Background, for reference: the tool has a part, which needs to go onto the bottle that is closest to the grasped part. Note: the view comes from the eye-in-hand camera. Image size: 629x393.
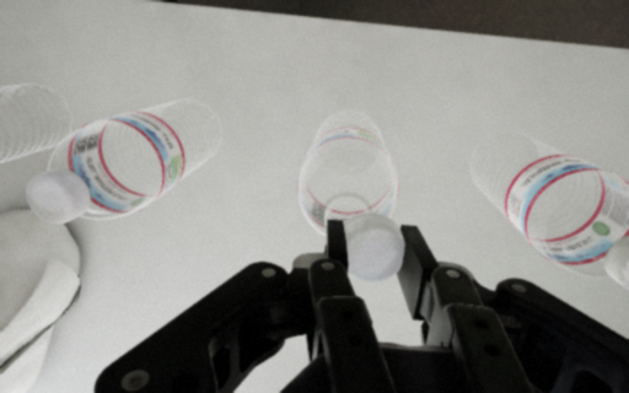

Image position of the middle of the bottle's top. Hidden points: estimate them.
[347, 225]

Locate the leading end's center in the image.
[369, 242]

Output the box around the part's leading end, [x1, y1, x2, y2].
[337, 212, 402, 270]

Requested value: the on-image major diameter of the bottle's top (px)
45 px

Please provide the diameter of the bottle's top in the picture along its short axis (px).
41 px

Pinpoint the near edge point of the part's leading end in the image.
[368, 212]

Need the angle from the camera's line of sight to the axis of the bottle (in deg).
25°

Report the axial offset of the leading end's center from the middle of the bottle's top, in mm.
22 mm

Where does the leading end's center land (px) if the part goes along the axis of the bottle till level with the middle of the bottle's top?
[367, 221]

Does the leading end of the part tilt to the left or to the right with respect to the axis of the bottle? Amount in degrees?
Left, 3°

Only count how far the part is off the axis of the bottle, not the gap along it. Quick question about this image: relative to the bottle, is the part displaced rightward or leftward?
It's displaced rightward.

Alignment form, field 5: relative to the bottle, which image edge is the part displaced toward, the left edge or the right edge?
Right edge

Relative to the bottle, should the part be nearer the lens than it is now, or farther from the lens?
Farther

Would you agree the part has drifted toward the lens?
Yes
